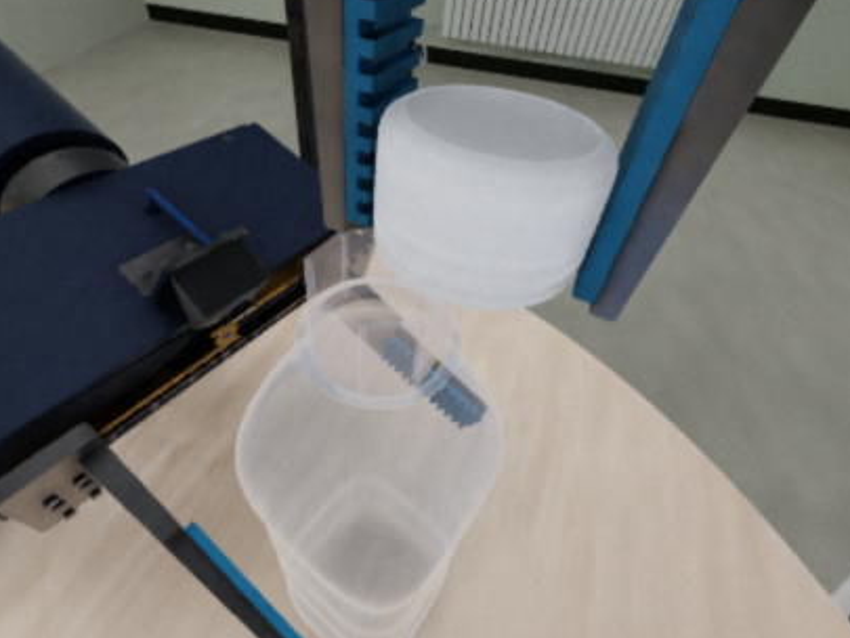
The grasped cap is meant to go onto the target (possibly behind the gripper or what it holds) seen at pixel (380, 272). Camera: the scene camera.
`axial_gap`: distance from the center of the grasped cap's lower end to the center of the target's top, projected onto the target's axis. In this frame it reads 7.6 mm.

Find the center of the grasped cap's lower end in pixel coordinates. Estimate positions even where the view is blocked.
(473, 250)
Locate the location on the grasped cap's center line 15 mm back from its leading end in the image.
(491, 165)
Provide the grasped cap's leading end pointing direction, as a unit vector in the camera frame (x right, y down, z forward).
[-0.12, 0.77, 0.63]
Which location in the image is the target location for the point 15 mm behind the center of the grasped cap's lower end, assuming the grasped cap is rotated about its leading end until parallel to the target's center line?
(491, 169)
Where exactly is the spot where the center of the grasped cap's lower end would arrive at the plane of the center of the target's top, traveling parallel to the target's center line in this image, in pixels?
(465, 283)
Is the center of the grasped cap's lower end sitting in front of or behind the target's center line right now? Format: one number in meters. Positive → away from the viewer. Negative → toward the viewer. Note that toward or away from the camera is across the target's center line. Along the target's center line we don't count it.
0.0000
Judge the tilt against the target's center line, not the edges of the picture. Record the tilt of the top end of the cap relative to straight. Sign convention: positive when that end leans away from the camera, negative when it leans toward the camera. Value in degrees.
4.9°
